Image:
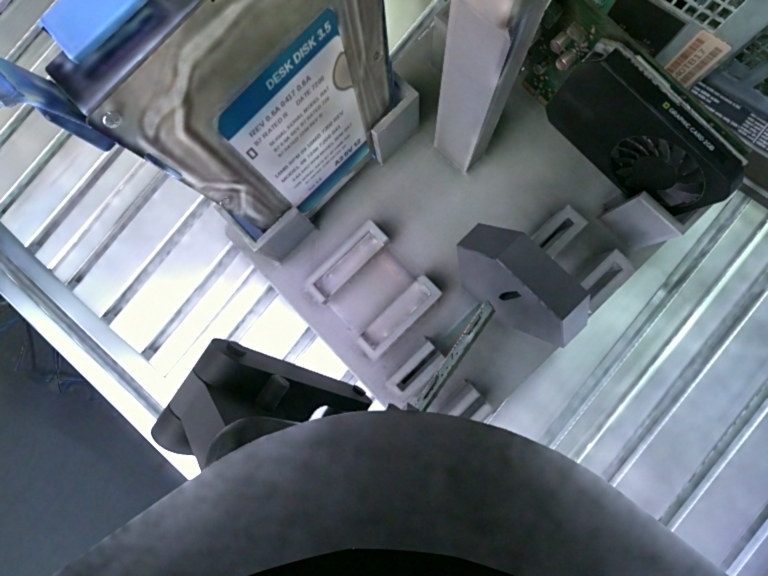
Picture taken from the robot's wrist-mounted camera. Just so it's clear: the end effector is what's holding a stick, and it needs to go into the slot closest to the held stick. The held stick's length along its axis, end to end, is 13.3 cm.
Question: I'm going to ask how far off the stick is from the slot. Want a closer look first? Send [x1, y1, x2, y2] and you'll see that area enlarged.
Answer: [400, 280, 620, 500]
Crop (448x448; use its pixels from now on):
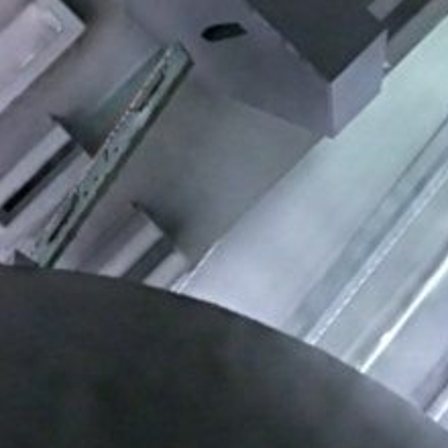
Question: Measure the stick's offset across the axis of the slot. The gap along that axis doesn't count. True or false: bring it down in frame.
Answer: True
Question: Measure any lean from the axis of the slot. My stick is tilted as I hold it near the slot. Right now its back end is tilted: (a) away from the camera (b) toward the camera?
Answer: a
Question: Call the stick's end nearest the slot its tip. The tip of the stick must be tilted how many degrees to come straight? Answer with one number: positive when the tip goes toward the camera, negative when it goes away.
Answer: -14.6°
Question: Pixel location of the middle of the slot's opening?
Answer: (219, 32)
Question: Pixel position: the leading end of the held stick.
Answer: (184, 49)
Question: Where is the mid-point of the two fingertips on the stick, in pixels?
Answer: (14, 312)
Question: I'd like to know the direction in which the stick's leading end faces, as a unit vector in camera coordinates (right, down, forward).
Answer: [0.52, -0.84, -0.19]
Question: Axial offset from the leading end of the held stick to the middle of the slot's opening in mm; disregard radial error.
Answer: 8.0 mm
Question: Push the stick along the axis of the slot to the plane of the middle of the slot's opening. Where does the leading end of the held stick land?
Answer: (210, 24)
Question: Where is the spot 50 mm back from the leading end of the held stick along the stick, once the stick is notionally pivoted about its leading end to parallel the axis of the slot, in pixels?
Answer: (20, 211)
